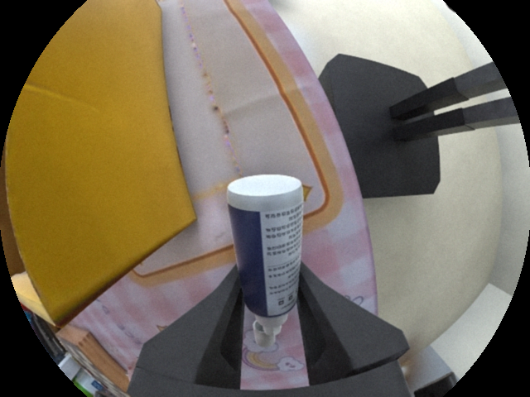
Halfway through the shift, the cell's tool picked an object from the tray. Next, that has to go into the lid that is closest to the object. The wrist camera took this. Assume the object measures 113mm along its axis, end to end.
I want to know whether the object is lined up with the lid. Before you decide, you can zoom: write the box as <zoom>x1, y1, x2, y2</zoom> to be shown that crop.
<zoom>210, 260, 320, 370</zoom>
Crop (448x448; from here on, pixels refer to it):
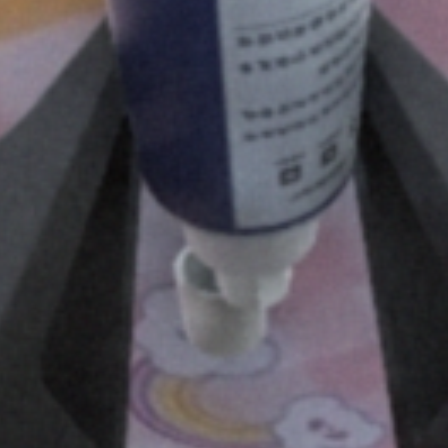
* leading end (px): (254, 280)
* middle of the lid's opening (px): (220, 265)
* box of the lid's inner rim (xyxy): [182, 240, 260, 292]
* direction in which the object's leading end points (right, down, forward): [0.05, 0.93, 0.36]
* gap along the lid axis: 5 mm
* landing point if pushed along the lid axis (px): (254, 295)
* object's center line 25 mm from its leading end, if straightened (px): (250, 186)
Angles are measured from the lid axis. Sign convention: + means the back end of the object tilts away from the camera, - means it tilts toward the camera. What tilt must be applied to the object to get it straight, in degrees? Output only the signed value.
+14
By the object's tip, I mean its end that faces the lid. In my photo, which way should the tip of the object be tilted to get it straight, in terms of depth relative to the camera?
Toward the camera
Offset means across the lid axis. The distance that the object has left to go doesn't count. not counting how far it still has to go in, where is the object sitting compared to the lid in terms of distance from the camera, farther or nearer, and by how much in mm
nearer, 9 mm
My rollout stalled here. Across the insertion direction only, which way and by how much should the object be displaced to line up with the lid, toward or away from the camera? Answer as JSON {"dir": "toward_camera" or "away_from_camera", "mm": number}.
{"dir": "away_from_camera", "mm": 9}
